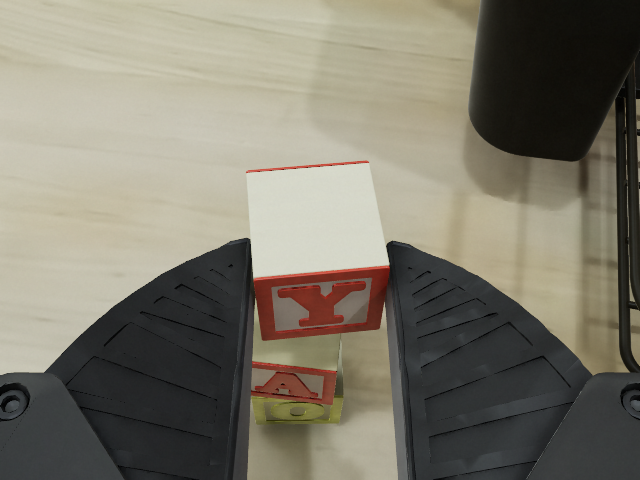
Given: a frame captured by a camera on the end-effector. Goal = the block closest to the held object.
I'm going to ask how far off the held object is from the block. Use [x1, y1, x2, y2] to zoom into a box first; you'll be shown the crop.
[170, 160, 450, 440]
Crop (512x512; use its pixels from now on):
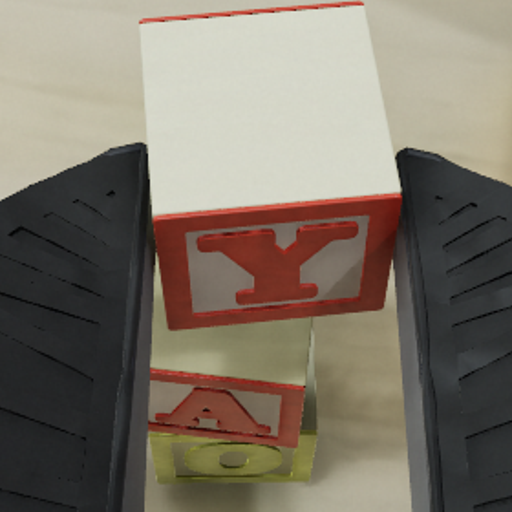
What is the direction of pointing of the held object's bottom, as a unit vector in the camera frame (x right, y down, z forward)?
[-0.01, 0.56, 0.83]
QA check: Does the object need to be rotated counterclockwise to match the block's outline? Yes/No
No
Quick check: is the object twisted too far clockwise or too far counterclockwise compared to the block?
counterclockwise
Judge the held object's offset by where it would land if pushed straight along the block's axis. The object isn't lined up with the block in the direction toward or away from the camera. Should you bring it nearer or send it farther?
Farther
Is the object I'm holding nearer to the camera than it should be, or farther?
It's nearer than it should be.
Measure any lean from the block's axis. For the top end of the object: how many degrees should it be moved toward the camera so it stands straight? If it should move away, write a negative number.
+4°
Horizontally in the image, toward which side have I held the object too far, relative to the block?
The right.
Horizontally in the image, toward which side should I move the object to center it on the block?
The left.
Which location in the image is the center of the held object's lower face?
(264,224)
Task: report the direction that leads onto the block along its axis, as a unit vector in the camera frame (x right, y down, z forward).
[-0.03, 0.51, 0.86]
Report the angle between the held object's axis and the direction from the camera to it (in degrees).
30
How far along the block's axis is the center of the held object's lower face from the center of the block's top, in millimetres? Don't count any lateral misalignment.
26.0 mm
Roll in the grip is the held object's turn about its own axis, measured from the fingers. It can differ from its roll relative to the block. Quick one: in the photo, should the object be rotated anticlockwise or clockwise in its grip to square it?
It should be rotated clockwise in its grip.
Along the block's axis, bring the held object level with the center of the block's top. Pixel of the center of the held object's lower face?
(261,299)
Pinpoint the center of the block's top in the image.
(223,289)
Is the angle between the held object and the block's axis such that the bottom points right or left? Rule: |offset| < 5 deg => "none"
none
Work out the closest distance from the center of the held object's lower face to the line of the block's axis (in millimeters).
6.3
